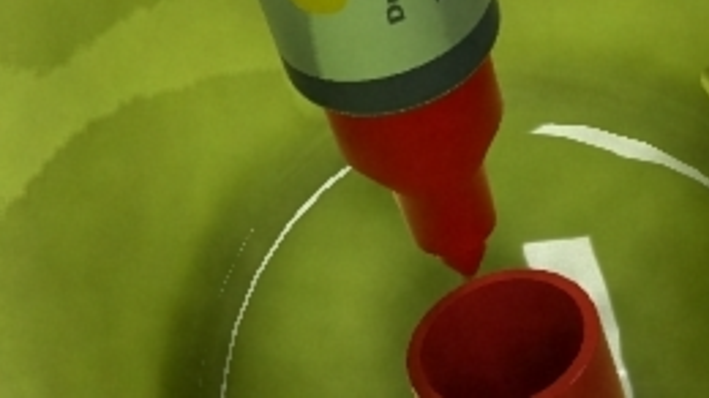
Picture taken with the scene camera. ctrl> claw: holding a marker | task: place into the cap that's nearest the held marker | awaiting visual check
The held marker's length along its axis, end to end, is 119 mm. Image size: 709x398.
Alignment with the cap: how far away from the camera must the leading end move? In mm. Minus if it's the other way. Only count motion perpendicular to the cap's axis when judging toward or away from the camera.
-1.6

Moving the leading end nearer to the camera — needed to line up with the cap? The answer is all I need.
yes

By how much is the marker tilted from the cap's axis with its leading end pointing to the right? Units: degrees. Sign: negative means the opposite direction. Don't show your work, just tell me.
-2

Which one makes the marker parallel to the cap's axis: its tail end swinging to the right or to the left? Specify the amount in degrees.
left, 2°

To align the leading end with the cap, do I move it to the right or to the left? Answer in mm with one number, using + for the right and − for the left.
+0.5

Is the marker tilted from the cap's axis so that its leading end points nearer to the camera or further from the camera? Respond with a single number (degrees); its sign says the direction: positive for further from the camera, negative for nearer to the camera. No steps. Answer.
+6
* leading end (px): (470, 272)
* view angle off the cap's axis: 48°
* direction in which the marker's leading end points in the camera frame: [0.27, 0.84, 0.48]
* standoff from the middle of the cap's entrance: 6.8 mm
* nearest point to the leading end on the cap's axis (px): (479, 282)
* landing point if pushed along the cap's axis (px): (491, 329)
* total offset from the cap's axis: 1.6 mm
